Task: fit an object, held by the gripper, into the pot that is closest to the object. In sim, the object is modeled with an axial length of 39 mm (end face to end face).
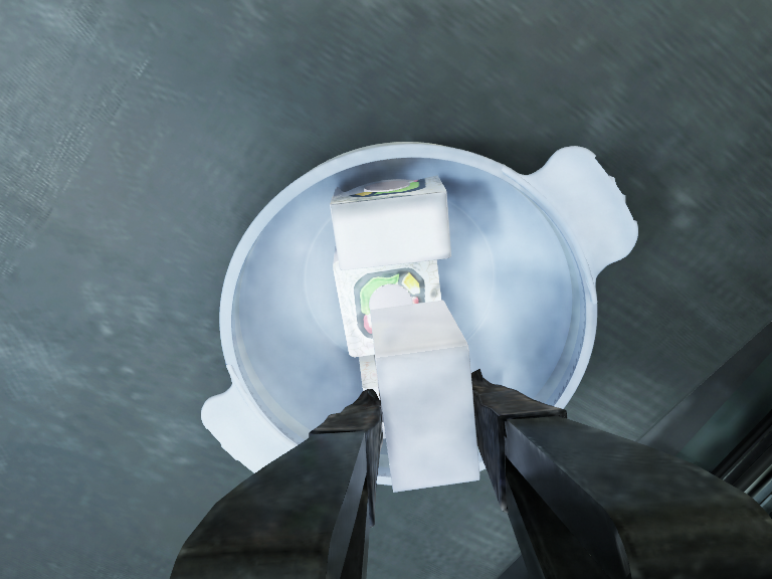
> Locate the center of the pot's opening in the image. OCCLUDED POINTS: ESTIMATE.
[409, 334]
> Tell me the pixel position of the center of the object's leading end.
[412, 360]
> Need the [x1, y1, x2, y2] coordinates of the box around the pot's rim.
[231, 157, 583, 477]
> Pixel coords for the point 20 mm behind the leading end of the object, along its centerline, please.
[420, 389]
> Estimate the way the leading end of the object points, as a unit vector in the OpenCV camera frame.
[-0.06, -0.26, 0.96]
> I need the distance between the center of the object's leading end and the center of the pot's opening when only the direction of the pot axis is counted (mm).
12 mm
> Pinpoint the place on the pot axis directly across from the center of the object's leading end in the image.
[413, 351]
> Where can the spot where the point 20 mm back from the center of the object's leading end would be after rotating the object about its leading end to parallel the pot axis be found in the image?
[419, 395]
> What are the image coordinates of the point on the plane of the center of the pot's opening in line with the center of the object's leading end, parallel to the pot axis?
[409, 343]
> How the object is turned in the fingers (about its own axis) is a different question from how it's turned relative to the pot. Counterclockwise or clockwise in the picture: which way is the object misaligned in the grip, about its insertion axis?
counterclockwise
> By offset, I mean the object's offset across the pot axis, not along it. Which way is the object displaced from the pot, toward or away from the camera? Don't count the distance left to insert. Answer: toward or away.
away
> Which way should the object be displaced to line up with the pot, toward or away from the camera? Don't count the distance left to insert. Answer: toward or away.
toward
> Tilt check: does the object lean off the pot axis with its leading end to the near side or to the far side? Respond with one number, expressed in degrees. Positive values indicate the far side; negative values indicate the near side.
5
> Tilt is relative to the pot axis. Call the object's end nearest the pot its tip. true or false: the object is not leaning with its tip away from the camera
false
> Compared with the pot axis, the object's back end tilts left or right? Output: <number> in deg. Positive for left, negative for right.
-2
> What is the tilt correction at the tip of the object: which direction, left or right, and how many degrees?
Right, 2°
